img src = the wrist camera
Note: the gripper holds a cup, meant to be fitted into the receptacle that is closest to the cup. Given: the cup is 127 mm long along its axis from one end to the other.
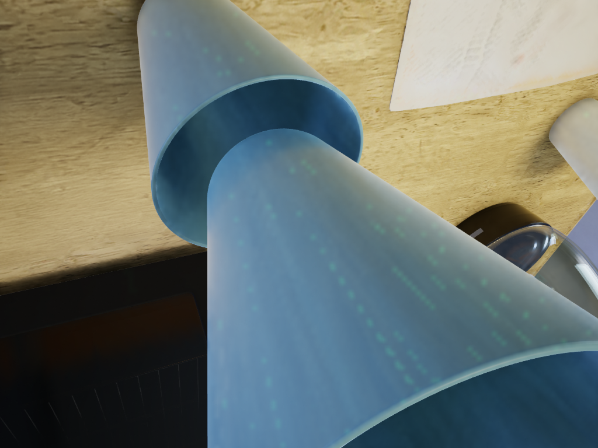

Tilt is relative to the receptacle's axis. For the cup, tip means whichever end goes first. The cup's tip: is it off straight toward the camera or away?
Away, by 17°.

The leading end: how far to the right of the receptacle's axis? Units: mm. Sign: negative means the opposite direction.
1

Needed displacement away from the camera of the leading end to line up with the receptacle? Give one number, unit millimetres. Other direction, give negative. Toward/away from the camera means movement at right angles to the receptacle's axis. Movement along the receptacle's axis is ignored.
0

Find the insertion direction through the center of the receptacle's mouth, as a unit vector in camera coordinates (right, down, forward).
[-0.38, -0.70, 0.60]

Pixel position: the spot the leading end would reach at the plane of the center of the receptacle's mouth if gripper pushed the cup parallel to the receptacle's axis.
(266, 175)

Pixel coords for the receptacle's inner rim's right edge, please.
(359, 125)

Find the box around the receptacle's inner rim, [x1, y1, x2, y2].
[157, 80, 360, 247]

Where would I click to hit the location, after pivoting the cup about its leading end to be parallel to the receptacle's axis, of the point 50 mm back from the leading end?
(330, 294)

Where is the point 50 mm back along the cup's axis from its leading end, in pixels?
(317, 268)

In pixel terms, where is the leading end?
(275, 191)

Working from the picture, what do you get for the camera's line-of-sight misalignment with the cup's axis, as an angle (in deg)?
32°

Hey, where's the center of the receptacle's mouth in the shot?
(264, 175)

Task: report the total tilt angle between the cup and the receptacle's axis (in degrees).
17°
